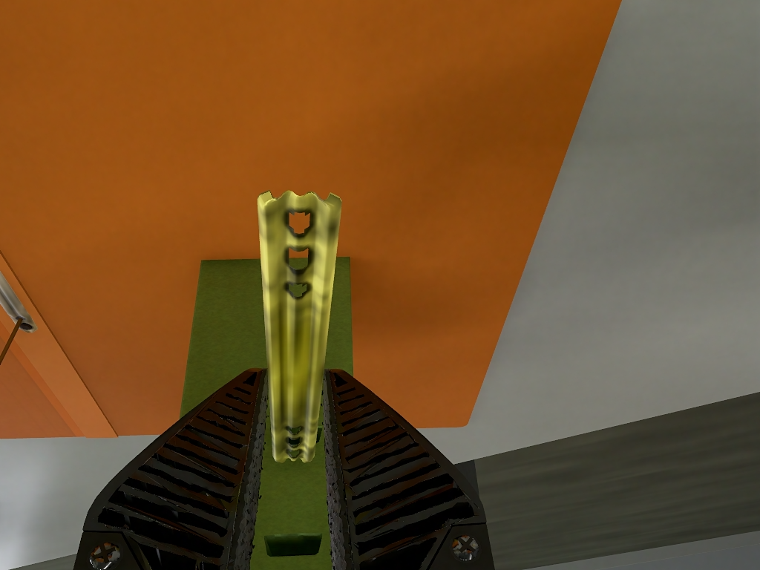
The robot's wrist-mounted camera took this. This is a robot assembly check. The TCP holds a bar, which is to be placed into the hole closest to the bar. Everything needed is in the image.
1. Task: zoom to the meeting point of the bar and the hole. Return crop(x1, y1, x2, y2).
crop(230, 370, 400, 540)
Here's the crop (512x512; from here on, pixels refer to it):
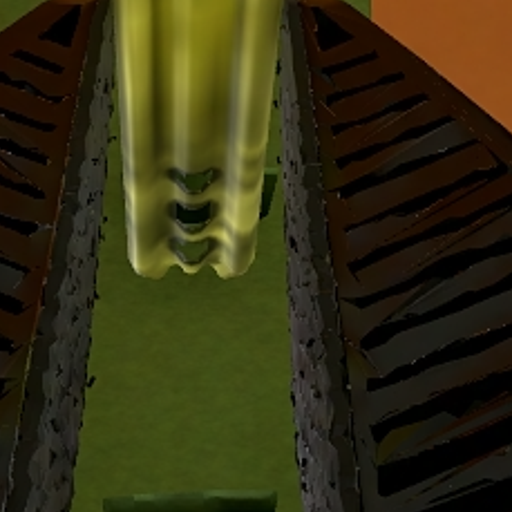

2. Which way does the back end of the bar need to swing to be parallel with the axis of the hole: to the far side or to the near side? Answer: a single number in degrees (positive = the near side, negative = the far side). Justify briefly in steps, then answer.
Leading end at x=191, y=270
50 mm back along its center line: x=195, y=96
If it were straight, that would be at x=146, y=55
The difference has a component of 49.0 px to the near side
At about 10.11 px/mm, that's 49.0 / 10.11 = 4.8 mm
Its back end leans asin(4.8 / 50) = 6° that way, so its leading end points to the far side
Final answer: -6

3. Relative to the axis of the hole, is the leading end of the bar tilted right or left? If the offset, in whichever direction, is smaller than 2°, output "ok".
Left

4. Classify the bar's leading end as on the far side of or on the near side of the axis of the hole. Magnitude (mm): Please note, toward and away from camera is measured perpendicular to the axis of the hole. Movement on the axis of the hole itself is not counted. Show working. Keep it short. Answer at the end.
Leading end at x=191, y=270, hole at x=198, y=195
Gap along the axis ≈ 8.7 mm
Pushed straight in, it lands at x=197, y=299
Its miss has a component of 101.8 px to the near side
Scale that way ≈ 8.26 px/mm
Offset = 101.8 / 8.26 = 12.3 mm
Final answer: Near side, 12.3 mm

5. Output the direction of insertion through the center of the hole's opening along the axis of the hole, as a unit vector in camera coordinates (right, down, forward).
[-0.02, 0.59, 0.81]

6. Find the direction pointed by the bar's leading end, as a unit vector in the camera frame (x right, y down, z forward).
[-0.12, 0.53, 0.84]

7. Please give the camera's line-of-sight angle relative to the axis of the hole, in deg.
24°

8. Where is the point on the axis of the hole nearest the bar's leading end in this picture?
x=192, y=163
